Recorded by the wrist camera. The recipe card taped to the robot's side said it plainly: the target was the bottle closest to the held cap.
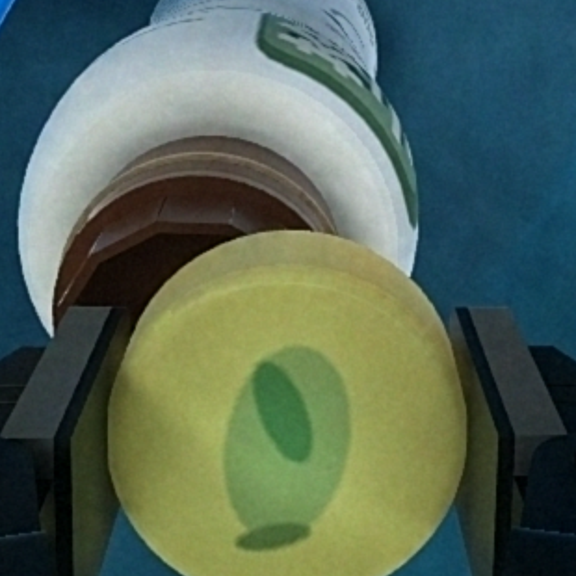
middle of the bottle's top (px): [189, 352]
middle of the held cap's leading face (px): [290, 385]
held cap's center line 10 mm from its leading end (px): [288, 422]
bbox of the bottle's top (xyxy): [51, 220, 326, 479]
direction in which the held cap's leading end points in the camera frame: [-0.04, -0.17, 0.98]
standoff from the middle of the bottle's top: 0.38 cm
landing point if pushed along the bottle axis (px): [291, 371]

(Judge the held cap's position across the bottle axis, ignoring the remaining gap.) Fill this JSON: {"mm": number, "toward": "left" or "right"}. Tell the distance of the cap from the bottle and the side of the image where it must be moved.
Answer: {"mm": 12.7, "toward": "left"}

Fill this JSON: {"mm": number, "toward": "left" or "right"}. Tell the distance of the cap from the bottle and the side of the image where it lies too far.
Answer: {"mm": 12.7, "toward": "right"}

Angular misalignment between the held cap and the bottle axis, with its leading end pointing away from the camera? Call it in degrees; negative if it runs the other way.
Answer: 0

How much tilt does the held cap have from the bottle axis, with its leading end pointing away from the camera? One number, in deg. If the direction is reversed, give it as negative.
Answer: 0

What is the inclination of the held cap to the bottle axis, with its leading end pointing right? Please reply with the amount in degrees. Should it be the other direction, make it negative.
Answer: 0

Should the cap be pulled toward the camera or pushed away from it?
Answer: pulled

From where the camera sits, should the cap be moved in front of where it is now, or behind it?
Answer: in front
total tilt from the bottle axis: 1 deg
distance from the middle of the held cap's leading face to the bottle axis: 1.27 cm
